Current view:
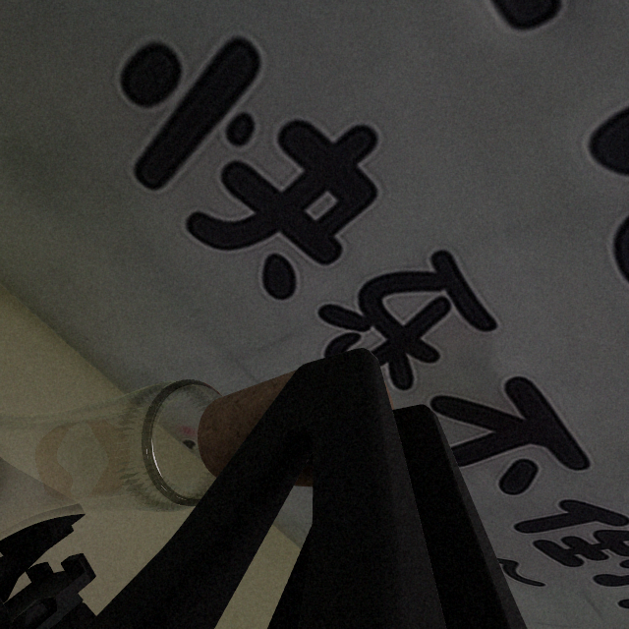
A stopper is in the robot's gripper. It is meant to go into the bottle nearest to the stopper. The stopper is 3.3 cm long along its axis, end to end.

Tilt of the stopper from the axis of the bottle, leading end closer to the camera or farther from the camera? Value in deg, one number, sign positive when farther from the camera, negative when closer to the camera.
0

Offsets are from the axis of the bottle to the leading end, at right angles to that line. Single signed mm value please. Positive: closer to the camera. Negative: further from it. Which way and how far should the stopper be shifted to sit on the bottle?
-3.7

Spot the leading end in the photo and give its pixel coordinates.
(227, 438)

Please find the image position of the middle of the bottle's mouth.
(198, 440)

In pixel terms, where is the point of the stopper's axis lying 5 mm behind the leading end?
(244, 436)

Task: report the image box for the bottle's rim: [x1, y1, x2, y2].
[157, 391, 234, 490]

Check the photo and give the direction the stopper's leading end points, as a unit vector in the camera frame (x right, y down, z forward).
[-0.78, 0.24, 0.58]

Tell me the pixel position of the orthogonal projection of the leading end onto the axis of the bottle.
(239, 433)

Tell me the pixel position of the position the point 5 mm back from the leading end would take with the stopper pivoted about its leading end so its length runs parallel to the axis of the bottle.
(244, 435)

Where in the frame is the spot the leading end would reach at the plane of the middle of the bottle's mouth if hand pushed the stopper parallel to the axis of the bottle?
(185, 445)
